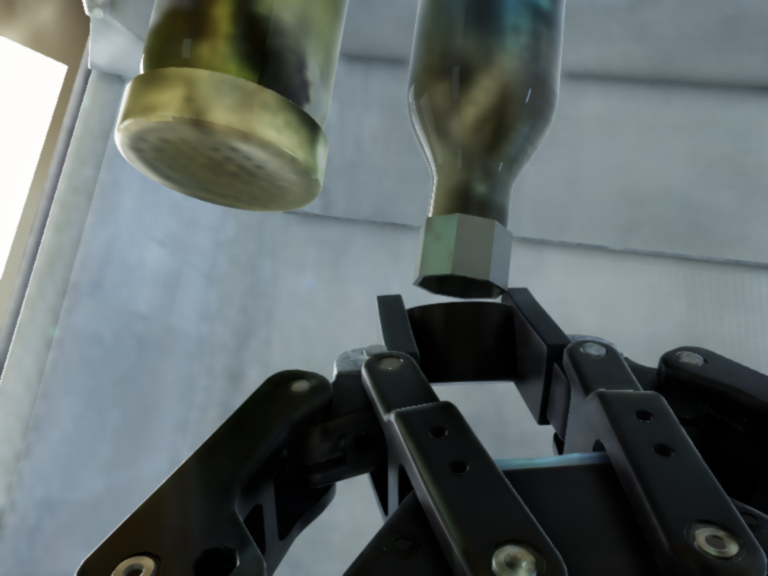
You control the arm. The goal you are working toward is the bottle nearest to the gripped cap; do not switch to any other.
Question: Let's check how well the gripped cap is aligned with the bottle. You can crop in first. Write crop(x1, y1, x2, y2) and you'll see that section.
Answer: crop(400, 240, 560, 400)
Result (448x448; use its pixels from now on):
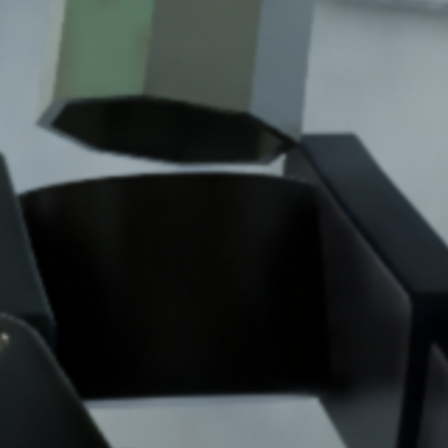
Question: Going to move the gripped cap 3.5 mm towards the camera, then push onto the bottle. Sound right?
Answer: No. Tilt the gripped cap's back end 9.4° left and 4.2° towards the camera, pivoting on its leading end. Then make that move, and push it straight on.
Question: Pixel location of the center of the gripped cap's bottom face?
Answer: (158, 195)
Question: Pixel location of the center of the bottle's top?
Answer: (164, 134)
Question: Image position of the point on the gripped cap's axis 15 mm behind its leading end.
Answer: (167, 350)
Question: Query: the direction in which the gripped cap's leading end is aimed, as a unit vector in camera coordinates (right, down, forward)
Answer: [-0.04, -0.98, 0.18]
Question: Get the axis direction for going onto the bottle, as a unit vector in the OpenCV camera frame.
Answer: [0.13, -0.96, 0.23]
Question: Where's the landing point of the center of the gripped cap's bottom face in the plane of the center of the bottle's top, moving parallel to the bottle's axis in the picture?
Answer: (164, 143)
